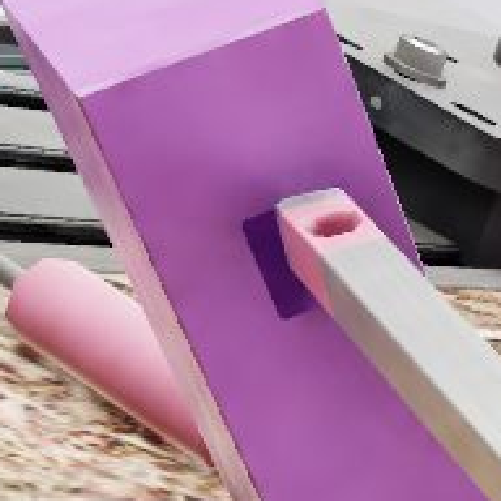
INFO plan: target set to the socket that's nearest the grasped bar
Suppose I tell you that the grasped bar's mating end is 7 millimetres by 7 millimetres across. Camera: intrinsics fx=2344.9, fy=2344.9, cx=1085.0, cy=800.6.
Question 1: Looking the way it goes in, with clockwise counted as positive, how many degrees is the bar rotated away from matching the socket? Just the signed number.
+6.7

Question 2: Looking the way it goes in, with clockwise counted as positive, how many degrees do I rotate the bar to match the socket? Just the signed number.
-6.7

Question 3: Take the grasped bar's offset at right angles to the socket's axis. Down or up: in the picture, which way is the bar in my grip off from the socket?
up

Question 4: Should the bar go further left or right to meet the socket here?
right

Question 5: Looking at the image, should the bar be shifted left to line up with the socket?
No
